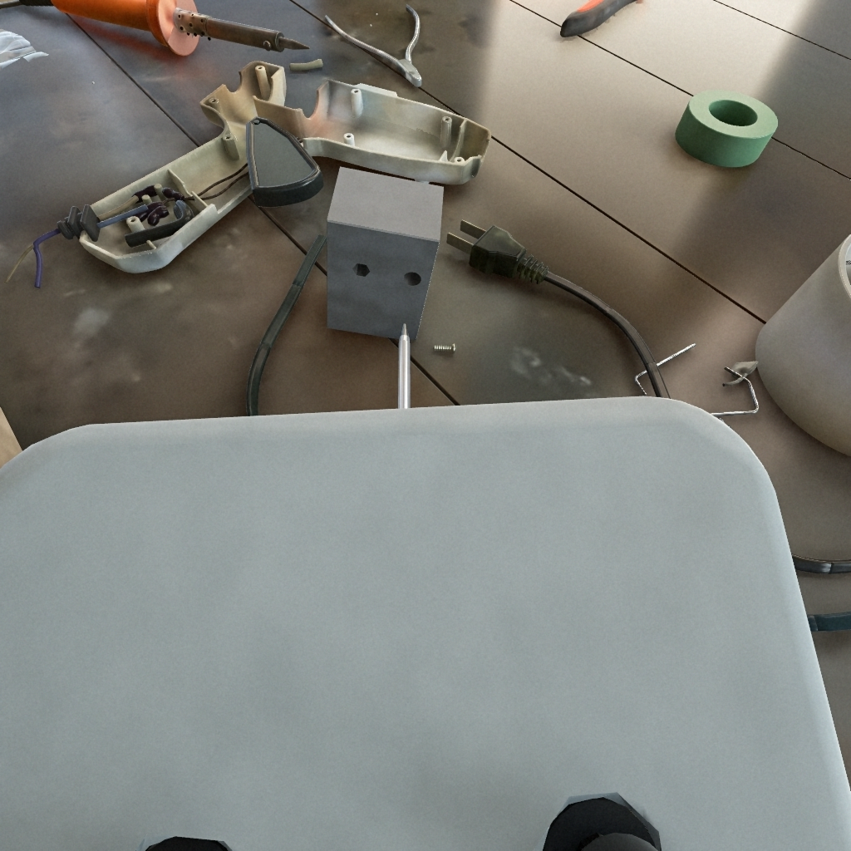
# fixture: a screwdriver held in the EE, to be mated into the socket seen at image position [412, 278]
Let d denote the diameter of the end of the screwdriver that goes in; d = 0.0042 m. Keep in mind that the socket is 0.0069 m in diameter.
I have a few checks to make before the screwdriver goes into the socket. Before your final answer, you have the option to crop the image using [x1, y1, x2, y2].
[310, 240, 460, 390]
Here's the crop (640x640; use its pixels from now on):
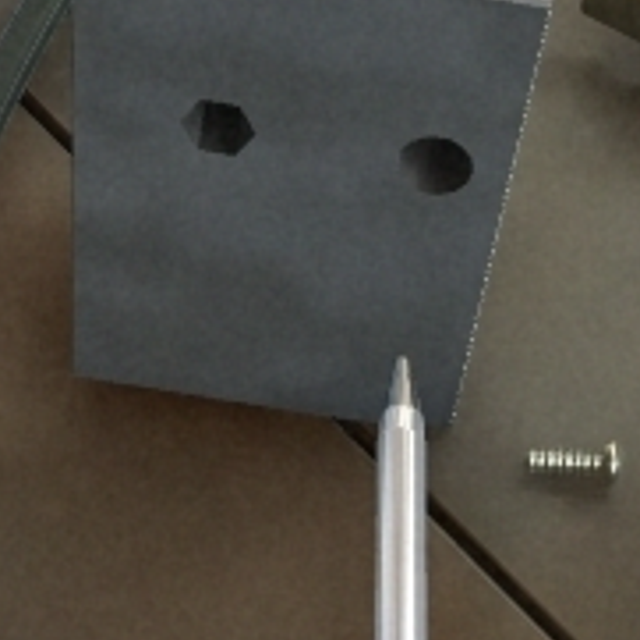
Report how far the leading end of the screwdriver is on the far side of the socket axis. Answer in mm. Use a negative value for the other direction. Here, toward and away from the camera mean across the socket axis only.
10
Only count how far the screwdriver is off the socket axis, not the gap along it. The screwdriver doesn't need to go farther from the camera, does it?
No, it doesn't.
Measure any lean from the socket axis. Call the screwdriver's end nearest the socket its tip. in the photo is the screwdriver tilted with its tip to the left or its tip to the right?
left
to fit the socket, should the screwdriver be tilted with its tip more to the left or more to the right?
right
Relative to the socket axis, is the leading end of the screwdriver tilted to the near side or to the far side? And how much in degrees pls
near side, 1°
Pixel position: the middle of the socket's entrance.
[435, 166]
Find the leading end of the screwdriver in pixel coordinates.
[401, 359]
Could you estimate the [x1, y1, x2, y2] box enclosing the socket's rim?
[396, 136, 473, 194]
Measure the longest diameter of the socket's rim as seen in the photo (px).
77 px
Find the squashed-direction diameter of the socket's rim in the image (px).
58 px
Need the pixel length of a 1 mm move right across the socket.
11.0
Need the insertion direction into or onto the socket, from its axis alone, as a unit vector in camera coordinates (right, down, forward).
[0.06, -0.86, 0.51]
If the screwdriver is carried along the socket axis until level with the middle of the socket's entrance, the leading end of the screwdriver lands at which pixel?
[414, 242]
